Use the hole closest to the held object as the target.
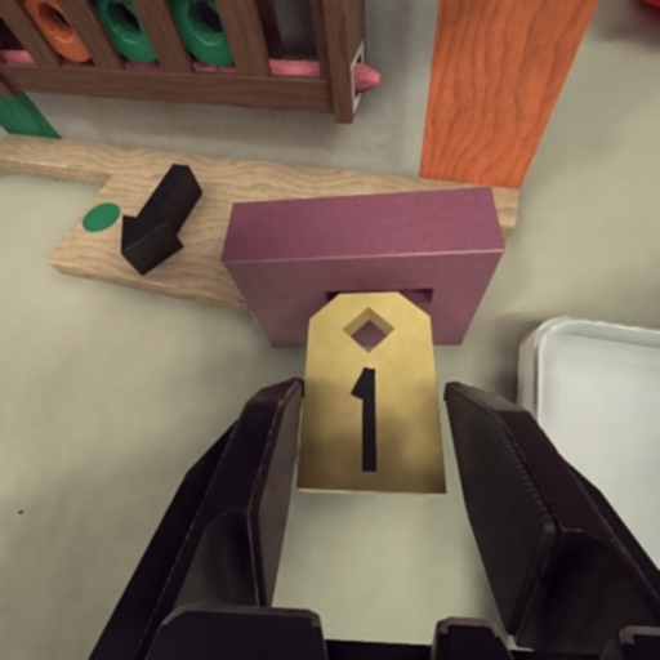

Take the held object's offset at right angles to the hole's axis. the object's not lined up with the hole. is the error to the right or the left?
to the left
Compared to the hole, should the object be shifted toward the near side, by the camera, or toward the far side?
Toward the far side, 10.6 mm.
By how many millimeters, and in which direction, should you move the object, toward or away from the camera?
10.6 mm away from the camera
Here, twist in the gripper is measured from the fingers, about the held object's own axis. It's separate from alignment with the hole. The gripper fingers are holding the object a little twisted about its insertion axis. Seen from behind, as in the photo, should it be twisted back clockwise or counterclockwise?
Clockwise
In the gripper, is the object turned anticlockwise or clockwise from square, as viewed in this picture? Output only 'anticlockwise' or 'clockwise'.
anticlockwise
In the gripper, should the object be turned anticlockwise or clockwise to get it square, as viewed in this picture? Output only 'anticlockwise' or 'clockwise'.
clockwise
